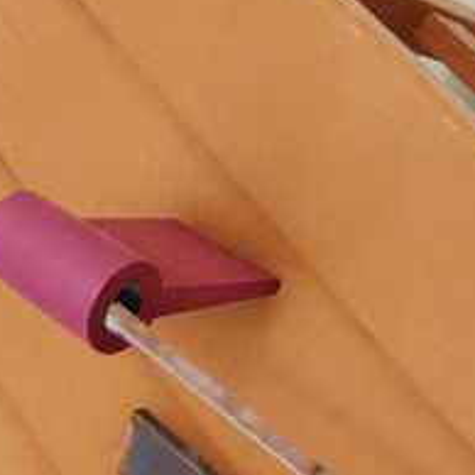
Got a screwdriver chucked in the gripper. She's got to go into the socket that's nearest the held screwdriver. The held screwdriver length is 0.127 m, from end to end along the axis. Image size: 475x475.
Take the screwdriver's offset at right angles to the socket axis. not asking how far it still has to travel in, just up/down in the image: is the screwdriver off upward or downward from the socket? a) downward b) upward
a
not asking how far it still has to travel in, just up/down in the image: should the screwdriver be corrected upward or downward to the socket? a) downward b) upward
b
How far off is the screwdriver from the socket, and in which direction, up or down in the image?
2.5 mm down
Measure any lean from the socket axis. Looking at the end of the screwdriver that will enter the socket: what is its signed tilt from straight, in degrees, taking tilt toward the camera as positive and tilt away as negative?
3°
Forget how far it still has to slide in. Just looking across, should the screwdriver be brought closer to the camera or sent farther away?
farther away
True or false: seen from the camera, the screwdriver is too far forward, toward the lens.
True
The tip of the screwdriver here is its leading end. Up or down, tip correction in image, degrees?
Down 4°
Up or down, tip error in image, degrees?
Up 4°
